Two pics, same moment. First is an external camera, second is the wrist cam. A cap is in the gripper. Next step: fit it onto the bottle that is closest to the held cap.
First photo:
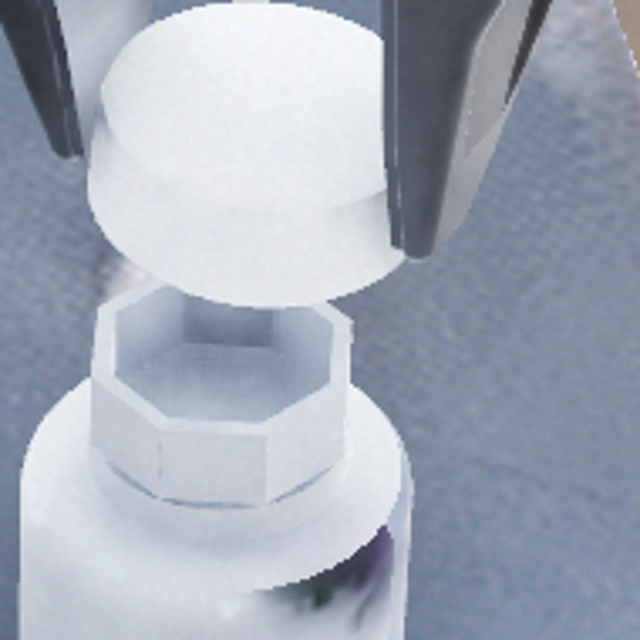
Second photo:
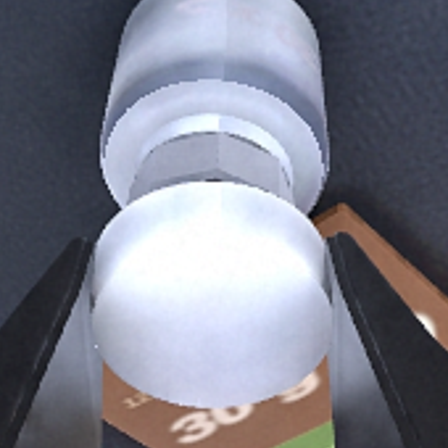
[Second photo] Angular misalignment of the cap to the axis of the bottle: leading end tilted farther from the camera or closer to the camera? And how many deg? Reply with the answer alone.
2 deg farther

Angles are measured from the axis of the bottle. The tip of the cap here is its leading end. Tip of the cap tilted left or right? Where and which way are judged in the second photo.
Left

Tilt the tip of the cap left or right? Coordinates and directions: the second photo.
Right

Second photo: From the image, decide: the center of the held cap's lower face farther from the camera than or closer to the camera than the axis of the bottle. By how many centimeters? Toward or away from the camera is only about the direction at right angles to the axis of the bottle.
0.52 cm closer

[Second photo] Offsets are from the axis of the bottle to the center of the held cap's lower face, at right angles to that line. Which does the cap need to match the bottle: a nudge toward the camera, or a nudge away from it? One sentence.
It needs a nudge away from the camera.

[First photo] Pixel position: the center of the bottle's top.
[221, 347]

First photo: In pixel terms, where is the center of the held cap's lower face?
[255, 209]

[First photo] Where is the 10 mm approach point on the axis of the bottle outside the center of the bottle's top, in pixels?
[223, 252]

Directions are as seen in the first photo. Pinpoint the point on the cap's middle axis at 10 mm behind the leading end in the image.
[266, 112]

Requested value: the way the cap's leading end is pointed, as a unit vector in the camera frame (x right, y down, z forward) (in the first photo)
[-0.10, 0.75, 0.65]

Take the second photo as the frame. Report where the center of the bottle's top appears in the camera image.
[209, 234]

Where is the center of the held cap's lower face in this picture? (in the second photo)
[210, 264]

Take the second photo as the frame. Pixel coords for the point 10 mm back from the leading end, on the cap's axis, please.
[211, 326]

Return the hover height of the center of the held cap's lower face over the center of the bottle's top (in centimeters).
1.07

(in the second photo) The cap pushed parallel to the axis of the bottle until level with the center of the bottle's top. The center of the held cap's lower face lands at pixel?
[214, 204]

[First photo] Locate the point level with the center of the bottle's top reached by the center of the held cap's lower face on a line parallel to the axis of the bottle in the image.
[252, 310]

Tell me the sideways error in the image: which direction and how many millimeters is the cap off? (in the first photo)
Right, 2.4 mm

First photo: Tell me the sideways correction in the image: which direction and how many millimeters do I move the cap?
Left, 2.4 mm
